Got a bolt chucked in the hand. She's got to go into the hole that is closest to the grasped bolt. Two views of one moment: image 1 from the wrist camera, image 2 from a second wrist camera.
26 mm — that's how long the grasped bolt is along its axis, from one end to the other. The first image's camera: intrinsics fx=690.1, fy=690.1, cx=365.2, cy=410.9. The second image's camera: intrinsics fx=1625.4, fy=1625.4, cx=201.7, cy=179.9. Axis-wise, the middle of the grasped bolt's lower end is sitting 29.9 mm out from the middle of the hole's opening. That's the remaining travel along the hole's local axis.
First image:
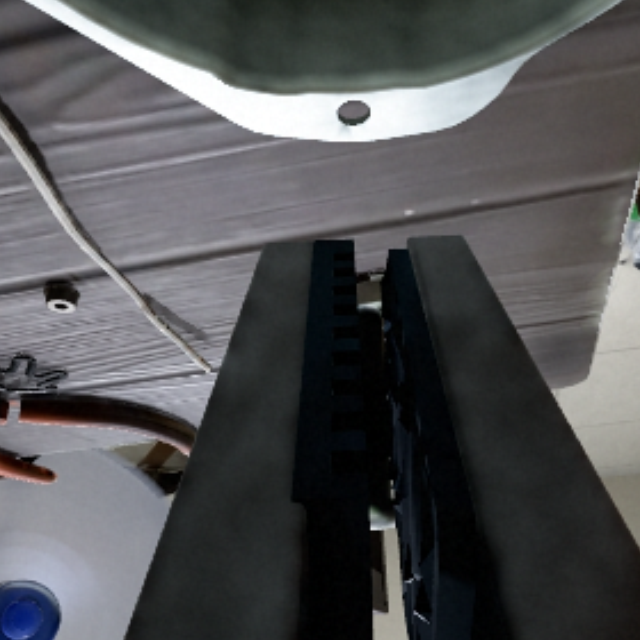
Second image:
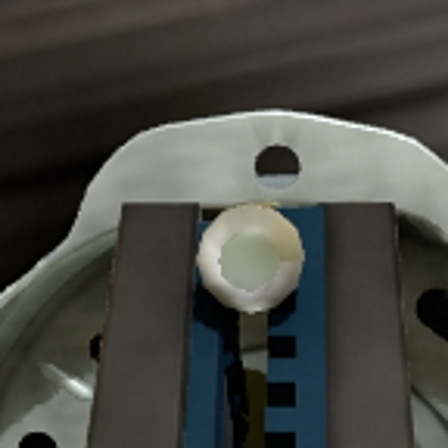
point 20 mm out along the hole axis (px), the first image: [362, 239]
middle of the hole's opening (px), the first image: [353, 112]
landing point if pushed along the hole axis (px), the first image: [351, 112]

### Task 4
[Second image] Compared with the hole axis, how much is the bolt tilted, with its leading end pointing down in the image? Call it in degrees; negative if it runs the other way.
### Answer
5
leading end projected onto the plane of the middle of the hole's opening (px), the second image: [280, 168]
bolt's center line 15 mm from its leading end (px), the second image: [256, 243]
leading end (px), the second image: [264, 223]
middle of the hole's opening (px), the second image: [277, 167]
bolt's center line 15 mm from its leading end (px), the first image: [370, 430]
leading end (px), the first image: [364, 309]
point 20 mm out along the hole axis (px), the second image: [266, 201]
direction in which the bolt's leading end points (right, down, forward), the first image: [-0.04, -0.97, 0.25]

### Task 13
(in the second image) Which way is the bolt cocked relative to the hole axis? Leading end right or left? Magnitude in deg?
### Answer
1° left

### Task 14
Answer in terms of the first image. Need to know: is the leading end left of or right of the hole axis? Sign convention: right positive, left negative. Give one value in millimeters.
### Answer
0

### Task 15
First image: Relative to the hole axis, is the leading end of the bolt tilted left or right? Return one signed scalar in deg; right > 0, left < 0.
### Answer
1

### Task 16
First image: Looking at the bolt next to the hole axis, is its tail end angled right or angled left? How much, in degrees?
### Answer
1° left
